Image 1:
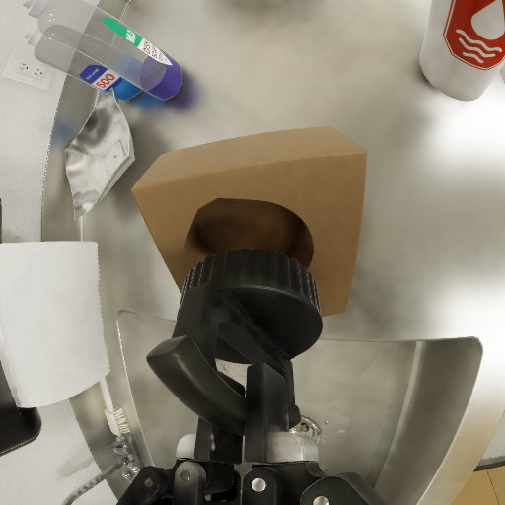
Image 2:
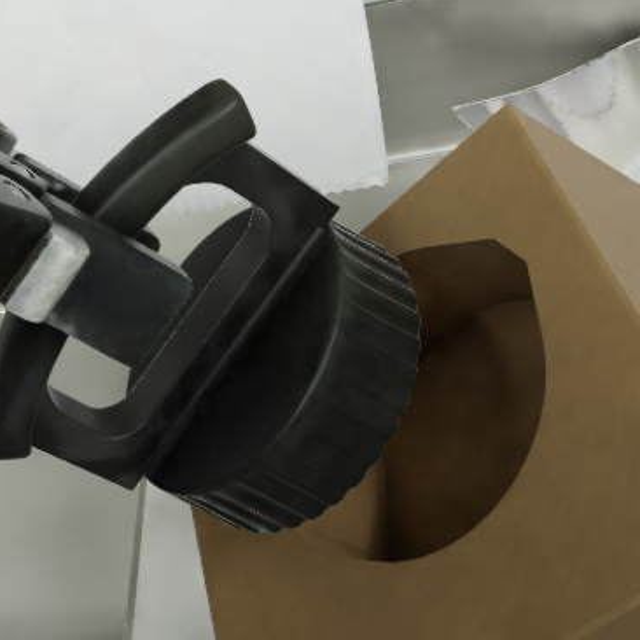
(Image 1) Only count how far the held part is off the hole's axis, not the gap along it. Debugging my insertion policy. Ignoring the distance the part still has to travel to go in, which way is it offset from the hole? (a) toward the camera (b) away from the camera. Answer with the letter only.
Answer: b
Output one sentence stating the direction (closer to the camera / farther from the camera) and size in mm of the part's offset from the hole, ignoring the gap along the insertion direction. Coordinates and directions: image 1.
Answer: The part is 9 mm farther from the camera.
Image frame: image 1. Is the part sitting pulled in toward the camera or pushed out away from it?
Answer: Pushed out away from the camera, 9 mm.
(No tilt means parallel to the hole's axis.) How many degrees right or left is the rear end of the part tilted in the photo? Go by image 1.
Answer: 4.0° left.
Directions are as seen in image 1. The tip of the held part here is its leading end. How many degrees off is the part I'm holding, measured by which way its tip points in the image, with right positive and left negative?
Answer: 4.0°
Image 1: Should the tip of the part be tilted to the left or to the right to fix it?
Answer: The tip should be tilted to the left.
